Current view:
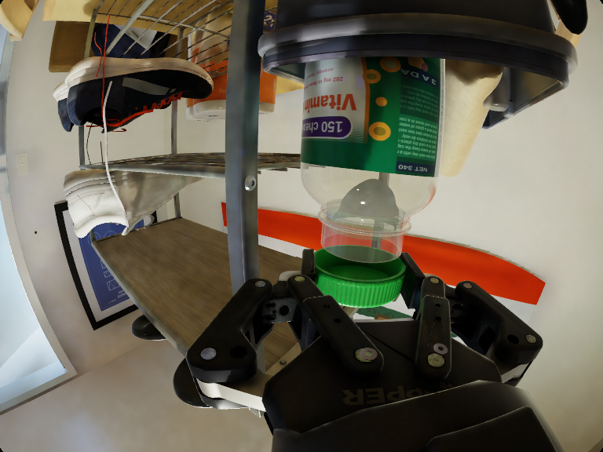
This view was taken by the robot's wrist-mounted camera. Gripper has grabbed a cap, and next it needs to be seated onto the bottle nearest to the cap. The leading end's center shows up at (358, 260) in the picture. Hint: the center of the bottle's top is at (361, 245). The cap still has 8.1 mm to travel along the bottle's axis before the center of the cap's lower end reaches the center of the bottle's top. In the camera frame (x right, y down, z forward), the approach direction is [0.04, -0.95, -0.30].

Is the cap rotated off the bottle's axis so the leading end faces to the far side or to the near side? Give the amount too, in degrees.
far side, 3 degrees

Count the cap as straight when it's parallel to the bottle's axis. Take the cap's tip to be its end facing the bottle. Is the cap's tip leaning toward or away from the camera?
It's leaning away from the camera.

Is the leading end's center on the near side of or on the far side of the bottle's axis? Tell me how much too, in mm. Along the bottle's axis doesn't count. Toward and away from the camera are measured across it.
near side, 4 mm

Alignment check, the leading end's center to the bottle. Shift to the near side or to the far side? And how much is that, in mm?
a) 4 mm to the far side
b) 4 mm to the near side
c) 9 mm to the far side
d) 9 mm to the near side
a

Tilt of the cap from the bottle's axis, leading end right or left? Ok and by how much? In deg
left, 1 degree

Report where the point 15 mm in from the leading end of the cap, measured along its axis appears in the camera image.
(355, 282)

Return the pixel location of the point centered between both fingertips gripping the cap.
(353, 260)

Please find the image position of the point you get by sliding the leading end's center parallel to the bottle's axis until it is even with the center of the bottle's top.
(360, 248)

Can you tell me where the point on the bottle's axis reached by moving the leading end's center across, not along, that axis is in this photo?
(359, 257)
